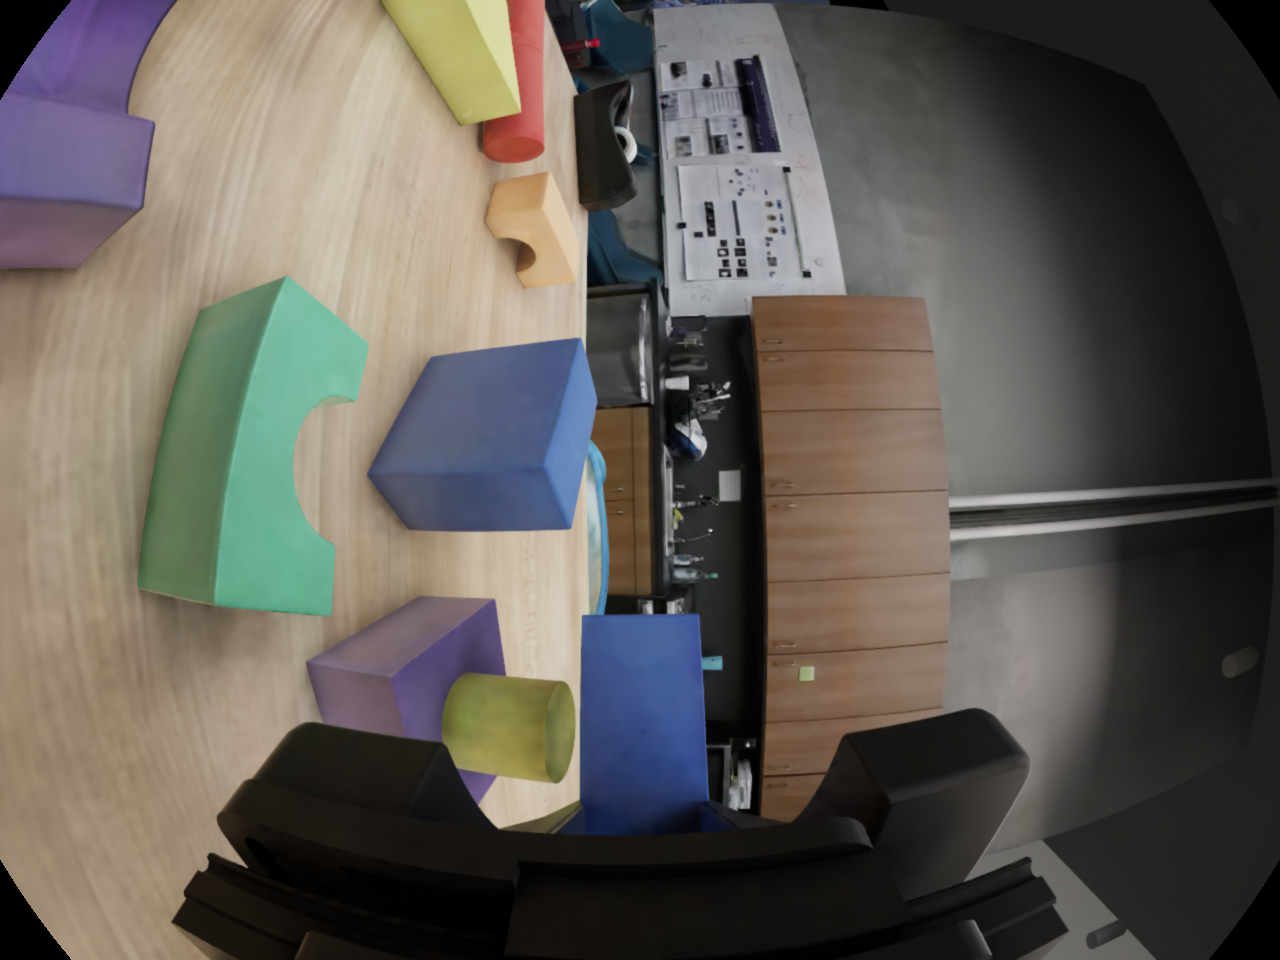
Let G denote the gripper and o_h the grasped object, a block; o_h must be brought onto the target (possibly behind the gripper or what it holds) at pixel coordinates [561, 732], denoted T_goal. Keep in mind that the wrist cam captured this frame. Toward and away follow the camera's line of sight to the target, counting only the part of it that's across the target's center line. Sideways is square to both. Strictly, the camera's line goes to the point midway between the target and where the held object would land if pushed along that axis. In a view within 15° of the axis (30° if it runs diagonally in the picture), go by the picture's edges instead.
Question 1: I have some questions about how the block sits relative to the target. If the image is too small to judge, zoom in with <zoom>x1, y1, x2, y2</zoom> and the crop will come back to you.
<zoom>390, 530, 800, 940</zoom>
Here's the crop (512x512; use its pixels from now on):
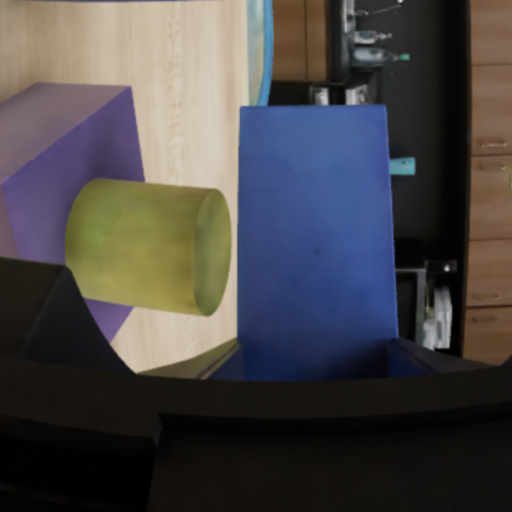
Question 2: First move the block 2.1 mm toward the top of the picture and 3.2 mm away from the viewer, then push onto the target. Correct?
No. That move goes the wrong way. Tilt the block's tail end 3° toward the bottom of the picture and 9° toward the viewer, pivoting on its leading end. Move the block 2.1 mm toward the top of the picture and 3.2 mm toward the viewer. Then slide it straight on.
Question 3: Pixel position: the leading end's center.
(250, 262)
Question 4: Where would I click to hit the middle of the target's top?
(214, 252)
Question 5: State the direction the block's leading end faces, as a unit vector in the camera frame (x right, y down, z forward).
[-1.00, 0.01, -0.01]
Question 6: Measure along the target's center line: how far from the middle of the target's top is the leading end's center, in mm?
10.2 mm
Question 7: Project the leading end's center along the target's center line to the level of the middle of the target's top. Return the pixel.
(216, 259)
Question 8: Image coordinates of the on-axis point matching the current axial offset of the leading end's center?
(248, 255)
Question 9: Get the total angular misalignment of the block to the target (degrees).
10°
